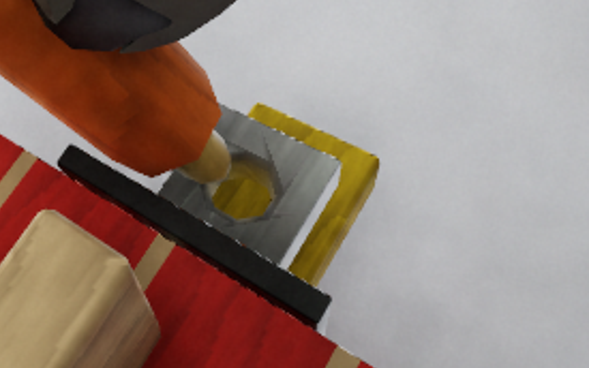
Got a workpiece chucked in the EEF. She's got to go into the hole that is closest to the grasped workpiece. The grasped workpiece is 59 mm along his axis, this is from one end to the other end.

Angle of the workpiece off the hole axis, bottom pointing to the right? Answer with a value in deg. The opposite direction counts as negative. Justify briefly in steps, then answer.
Bottom at [216, 170]
20 mm back along its center line: [141, 101]
If it were straight, that would be at [204, 89]
The difference has a component of 64.6 px to the left
At about 9.97 px/mm, that's 64.6 / 9.97 = 6.5 mm
Its upper end leans asin(6.5 / 20) = 19° that way, so its bottom points to the right
Answer: +19
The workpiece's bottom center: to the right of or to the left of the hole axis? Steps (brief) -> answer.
Bottom at [216, 170], hole at [240, 186]
Gap along the axis ≈ 1.2 mm
Pushed straight in, it lands at [217, 173]
Its miss has a component of 21.5 px to the left
Scale that way ≈ 8.61 px/mm
Offset = 21.5 / 8.61 = 2.5 mm
Answer: Left
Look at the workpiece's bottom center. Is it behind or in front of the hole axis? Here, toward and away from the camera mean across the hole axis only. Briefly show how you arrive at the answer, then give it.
Bottom at [216, 170], hole at [240, 186]
Gap along the axis ≈ 1.2 mm
Pushed straight in, it lands at [217, 173]
Its miss has a component of 13.3 px away from the viewer
Scale that way ≈ 7.67 px/mm
Offset = 13.3 / 7.67 = 1.7 mm
Answer: Behind
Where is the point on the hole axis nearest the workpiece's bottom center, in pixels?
[240, 182]
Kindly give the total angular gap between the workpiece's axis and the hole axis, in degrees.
19
